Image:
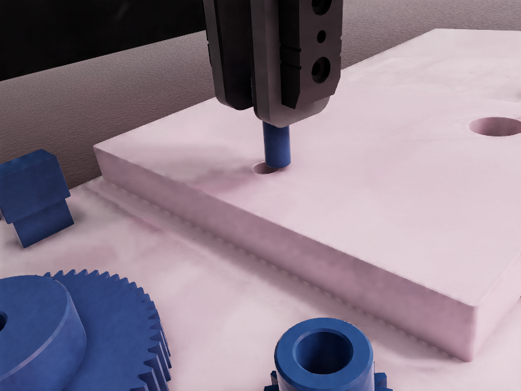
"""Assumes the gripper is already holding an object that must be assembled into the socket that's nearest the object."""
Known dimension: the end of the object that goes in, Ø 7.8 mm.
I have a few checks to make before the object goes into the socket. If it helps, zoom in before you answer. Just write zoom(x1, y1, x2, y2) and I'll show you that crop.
zoom(210, 100, 310, 200)
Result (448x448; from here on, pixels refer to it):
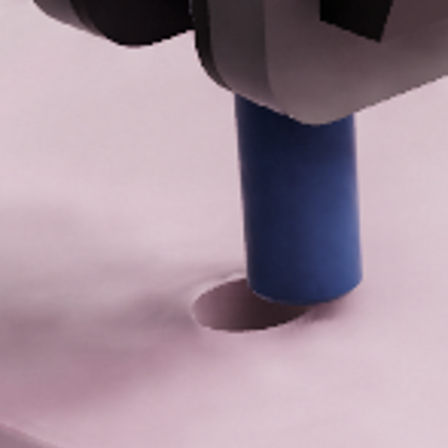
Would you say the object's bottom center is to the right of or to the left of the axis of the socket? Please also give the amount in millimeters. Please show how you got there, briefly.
Bottom at (305, 285), socket at (253, 301)
Gap along the axis ≈ 1.2 mm
Pushed straight in, it lands at (307, 301)
Its miss has a component of 53.6 px right
Scale that way ≈ 14.76 px/mm
Offset = 53.6 / 14.76 = 3.6 mm
Answer: Right, 3.6 mm
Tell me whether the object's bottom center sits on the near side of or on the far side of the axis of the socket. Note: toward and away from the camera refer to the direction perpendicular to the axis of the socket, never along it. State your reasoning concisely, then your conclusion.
Bottom at (305, 285), socket at (253, 301)
Gap along the axis ≈ 1.2 mm
Pushed straight in, it lands at (307, 301)
Its miss has a component of 7.3 px to the near side
Scale that way ≈ 6.27 px/mm
Offset = 7.3 / 6.27 = 1.2 mm
Answer: Near side
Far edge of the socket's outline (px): (250, 275)
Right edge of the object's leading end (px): (363, 280)
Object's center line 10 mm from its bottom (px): (296, 144)
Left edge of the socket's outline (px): (191, 309)
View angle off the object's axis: 67°
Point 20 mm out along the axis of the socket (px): (213, 20)
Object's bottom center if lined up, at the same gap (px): (251, 285)
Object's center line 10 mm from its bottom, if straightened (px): (287, 147)
